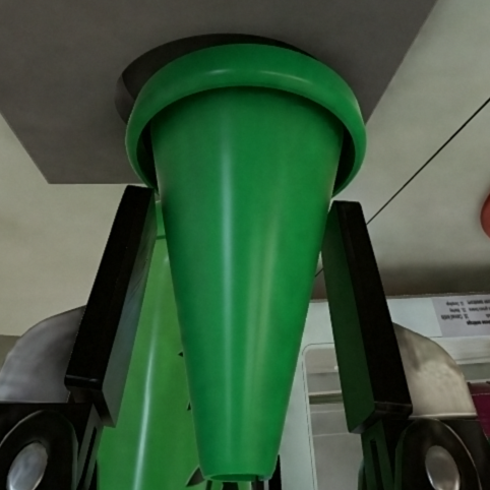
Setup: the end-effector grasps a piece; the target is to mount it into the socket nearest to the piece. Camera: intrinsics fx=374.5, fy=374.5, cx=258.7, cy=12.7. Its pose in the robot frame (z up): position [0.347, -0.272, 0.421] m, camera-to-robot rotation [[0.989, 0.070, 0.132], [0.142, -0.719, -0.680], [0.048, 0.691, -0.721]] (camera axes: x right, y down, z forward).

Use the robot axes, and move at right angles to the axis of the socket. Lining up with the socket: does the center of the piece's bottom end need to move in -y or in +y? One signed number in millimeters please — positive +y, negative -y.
-1
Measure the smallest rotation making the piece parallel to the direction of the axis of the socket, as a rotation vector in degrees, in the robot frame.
[9, 4, 0]
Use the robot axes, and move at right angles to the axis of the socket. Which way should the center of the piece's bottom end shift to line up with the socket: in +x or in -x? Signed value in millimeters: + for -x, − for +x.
+6
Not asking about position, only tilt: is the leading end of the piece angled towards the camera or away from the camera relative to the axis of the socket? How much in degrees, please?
10° away
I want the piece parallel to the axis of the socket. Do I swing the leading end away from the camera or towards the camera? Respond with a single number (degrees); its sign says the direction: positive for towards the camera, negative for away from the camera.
+10
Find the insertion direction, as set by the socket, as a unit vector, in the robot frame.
[0.00, 0.00, -1.00]
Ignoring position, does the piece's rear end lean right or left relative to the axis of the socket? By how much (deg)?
3° left
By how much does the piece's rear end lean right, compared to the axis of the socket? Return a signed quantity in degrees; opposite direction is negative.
-3
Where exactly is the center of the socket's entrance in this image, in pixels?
(227, 107)
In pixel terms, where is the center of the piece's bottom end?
(247, 130)
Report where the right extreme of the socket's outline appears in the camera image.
(334, 105)
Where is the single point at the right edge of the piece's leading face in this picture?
(358, 132)
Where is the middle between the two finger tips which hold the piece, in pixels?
(243, 204)
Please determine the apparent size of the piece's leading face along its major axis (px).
227
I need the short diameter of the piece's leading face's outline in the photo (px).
149
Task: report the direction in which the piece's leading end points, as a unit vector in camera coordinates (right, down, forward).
[0.00, -0.56, 0.83]
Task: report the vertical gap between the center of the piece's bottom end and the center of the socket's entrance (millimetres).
8
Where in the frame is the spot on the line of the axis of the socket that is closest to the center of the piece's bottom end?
(227, 130)
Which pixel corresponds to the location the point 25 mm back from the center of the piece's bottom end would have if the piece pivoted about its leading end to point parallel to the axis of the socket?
(249, 217)
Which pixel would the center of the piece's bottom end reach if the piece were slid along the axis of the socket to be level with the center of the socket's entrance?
(246, 107)
